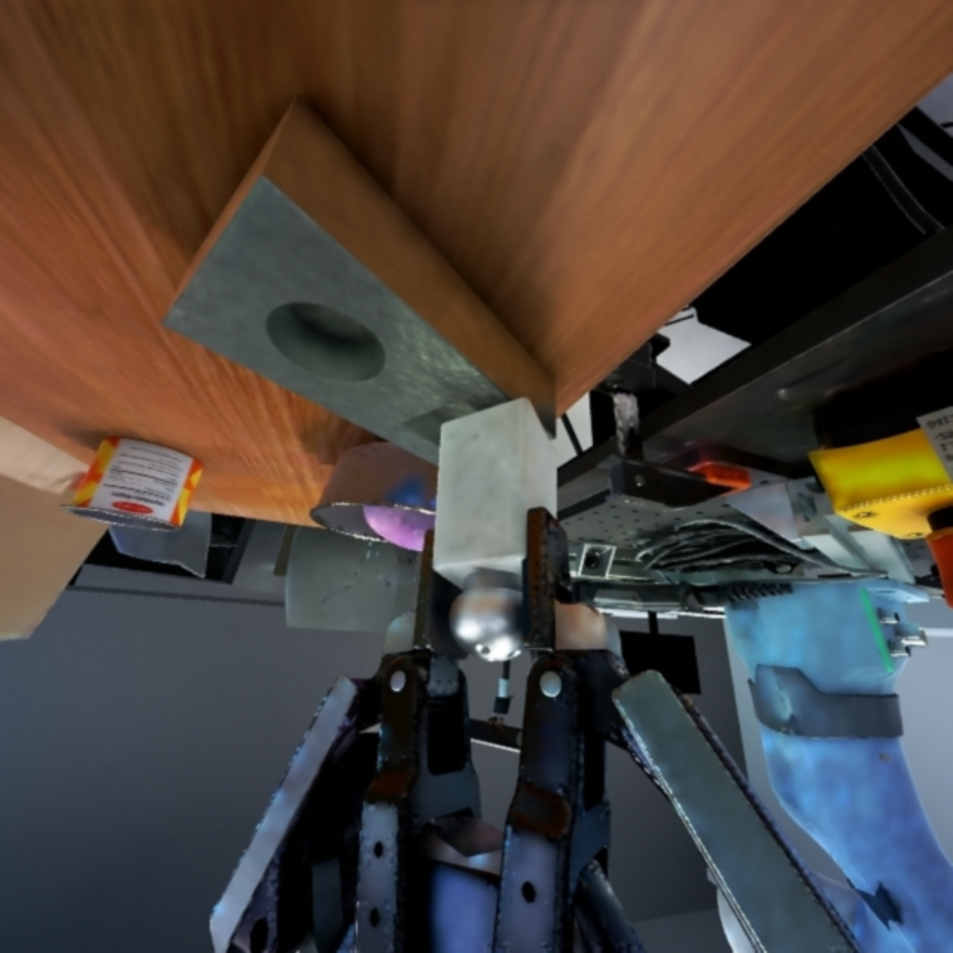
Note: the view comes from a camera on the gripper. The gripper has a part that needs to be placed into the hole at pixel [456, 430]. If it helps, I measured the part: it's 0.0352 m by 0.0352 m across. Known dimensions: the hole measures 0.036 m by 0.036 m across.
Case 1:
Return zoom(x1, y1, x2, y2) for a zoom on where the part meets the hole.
zoom(260, 320, 790, 850)
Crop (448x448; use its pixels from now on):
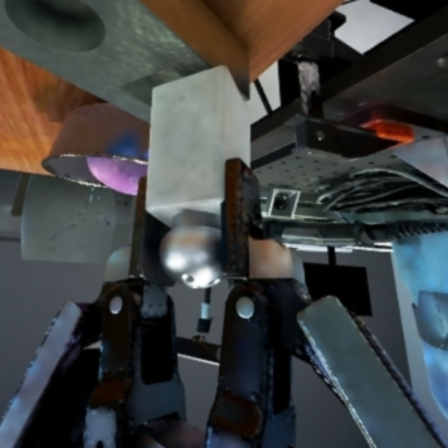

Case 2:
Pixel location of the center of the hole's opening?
(165, 93)

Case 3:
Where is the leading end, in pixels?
(203, 101)

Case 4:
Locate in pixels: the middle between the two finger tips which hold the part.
(198, 175)

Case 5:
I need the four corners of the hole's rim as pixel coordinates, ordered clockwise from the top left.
(116, 87), (170, 67), (213, 99), (162, 113)

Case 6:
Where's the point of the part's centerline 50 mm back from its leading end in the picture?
(199, 202)

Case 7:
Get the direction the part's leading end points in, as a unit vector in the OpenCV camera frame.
[0.07, -0.81, 0.59]

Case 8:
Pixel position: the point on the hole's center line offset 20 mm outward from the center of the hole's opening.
(162, 128)

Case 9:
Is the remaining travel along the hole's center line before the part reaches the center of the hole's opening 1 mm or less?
no

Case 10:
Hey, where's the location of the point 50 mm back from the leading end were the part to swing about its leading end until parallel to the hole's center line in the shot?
(197, 210)

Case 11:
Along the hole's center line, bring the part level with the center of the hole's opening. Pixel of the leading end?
(204, 80)

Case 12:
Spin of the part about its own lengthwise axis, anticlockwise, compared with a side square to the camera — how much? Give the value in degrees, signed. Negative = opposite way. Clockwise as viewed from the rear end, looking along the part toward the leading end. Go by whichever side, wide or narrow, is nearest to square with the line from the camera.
25

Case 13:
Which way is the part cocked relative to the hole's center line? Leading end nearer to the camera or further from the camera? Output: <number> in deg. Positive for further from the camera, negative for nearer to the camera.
15

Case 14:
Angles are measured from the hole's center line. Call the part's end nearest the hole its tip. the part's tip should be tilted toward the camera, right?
yes

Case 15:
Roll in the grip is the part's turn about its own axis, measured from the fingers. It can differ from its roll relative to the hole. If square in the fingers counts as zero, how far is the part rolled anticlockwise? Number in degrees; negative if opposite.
-2

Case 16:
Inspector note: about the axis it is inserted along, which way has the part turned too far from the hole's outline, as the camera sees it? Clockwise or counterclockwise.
clockwise

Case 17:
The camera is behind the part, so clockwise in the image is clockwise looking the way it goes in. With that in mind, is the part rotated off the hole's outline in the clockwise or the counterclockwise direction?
It's rotated off in the clockwise direction.

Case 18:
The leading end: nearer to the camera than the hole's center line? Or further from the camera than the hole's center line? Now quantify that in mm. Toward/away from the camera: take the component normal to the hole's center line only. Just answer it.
nearer, 16 mm

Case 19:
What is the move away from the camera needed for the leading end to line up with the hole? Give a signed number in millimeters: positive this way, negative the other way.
16
